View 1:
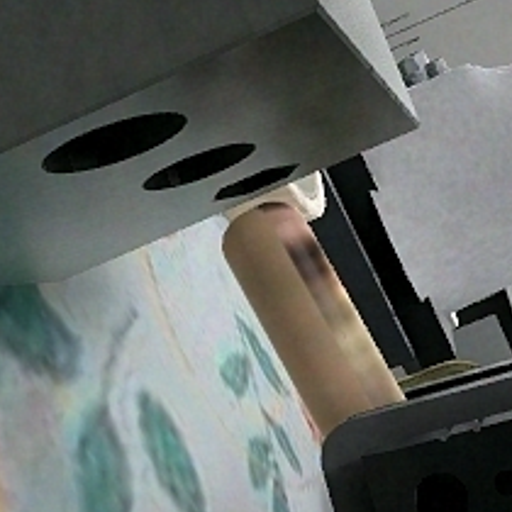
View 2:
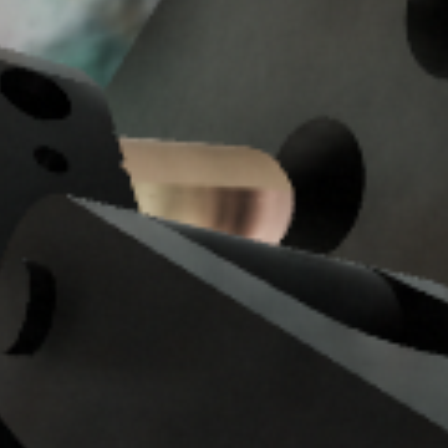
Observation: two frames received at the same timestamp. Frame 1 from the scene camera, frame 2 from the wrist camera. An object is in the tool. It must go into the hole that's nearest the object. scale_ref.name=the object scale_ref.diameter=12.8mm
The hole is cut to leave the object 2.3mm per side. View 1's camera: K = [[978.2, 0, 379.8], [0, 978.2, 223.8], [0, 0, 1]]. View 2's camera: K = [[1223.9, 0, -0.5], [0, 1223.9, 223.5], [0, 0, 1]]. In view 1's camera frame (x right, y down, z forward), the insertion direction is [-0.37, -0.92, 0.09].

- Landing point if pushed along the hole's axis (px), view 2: (330,215)
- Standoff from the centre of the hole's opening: 9.0 mm
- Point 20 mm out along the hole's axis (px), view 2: (175,164)
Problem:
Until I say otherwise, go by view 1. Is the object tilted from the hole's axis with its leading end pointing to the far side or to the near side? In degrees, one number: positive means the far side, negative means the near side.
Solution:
2
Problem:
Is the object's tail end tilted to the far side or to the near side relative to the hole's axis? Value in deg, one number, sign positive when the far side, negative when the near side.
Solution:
-2
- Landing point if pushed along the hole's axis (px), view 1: (227,154)
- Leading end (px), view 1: (250,211)
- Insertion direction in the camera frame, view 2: [0.89, 0.12, 0.44]
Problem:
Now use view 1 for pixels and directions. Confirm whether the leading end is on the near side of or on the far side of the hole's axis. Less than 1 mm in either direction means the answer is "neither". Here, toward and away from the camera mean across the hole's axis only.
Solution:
Near side
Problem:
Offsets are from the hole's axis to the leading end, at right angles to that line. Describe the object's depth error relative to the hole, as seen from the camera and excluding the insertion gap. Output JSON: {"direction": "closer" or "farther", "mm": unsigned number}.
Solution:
{"direction": "closer", "mm": 1.6}
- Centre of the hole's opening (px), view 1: (199,167)
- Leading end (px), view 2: (269,205)
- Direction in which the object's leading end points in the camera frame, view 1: [-0.49, -0.86, 0.12]
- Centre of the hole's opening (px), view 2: (313,188)
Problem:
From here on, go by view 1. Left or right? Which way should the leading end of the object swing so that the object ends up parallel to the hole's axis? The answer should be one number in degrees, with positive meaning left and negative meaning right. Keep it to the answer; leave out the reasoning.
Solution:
-7
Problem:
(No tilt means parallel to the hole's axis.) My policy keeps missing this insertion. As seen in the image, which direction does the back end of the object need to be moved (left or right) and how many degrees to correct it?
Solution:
Left, 7 degrees
